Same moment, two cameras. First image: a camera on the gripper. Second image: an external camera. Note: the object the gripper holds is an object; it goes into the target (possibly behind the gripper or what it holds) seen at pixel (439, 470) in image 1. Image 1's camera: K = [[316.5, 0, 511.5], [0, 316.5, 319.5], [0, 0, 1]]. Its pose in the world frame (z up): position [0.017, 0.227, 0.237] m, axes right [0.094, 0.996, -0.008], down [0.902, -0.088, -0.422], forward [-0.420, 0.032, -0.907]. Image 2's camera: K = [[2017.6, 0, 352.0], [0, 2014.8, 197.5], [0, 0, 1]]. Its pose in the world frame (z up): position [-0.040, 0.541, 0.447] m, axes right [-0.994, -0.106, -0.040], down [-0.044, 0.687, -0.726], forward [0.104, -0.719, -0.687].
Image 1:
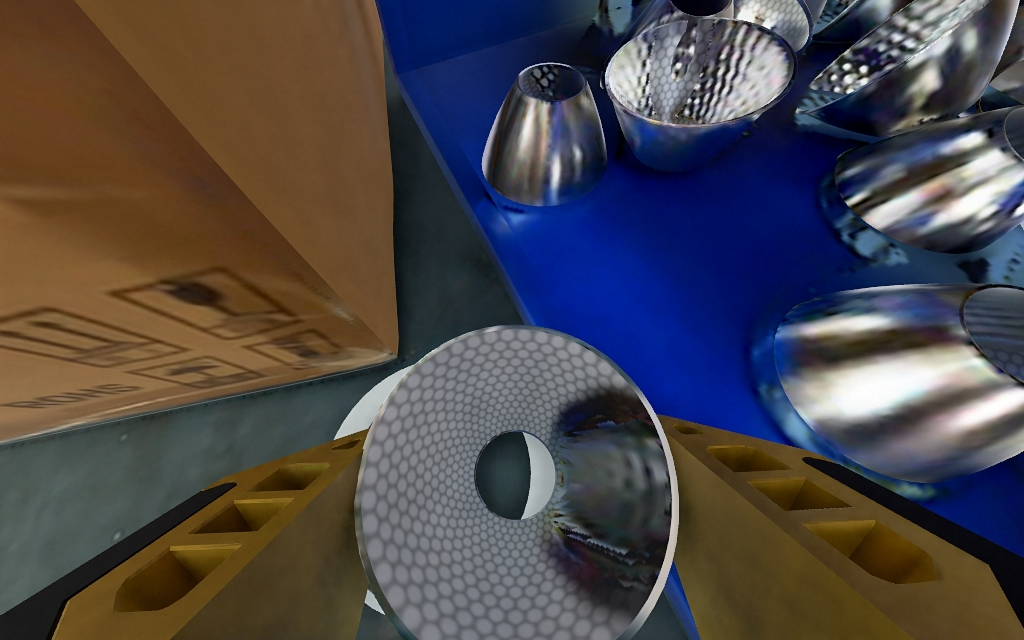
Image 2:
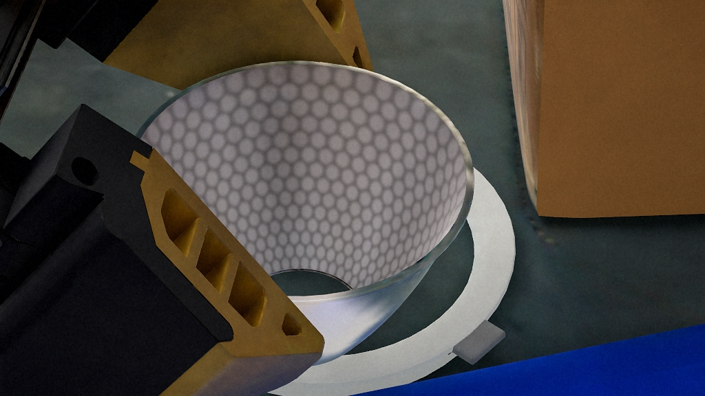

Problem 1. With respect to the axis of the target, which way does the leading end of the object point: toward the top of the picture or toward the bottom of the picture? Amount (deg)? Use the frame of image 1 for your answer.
Down, 3°
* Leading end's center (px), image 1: (515, 473)
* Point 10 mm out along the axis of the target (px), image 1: (433, 470)
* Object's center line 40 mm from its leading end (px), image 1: (515, 466)
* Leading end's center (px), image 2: (299, 315)
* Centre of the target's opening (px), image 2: (329, 243)
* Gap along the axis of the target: 4.9 mm
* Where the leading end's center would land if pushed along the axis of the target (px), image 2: (300, 330)
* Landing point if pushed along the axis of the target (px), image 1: (515, 472)
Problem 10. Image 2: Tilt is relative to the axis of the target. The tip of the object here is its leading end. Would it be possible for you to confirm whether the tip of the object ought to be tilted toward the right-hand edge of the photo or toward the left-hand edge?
It ought to be tilted toward the right-hand edge.
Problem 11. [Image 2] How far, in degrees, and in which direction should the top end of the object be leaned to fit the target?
3° to the left
